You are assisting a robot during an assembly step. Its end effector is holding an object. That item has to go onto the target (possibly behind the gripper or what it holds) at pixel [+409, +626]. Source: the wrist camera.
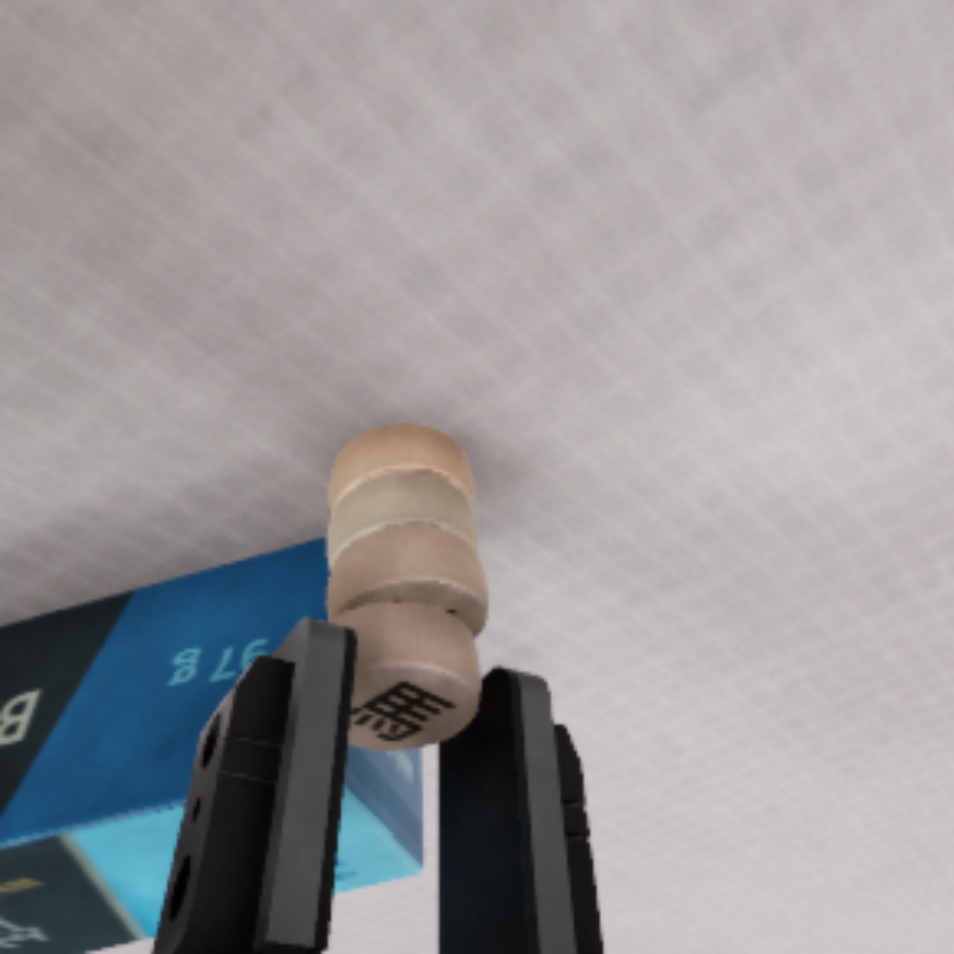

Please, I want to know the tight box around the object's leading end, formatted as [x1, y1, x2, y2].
[314, 598, 475, 688]
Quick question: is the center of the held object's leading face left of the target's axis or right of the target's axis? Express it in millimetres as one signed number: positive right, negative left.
-2
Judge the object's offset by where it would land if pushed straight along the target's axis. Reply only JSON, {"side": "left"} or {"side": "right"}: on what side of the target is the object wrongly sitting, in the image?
{"side": "left"}
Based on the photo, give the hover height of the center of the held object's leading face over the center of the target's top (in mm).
2 mm
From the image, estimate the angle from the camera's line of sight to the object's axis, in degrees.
58°
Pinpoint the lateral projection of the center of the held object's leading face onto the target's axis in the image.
(410, 639)
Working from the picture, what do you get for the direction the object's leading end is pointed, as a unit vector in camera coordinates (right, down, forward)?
[-0.06, -0.63, 0.78]
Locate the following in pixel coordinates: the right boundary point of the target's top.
(489, 619)
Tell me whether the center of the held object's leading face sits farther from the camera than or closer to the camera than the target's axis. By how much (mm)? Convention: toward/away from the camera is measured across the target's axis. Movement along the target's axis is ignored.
farther, 1 mm
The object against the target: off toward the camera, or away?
away
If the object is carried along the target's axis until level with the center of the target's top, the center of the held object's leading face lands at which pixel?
(394, 633)
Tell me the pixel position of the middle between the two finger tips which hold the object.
(400, 720)
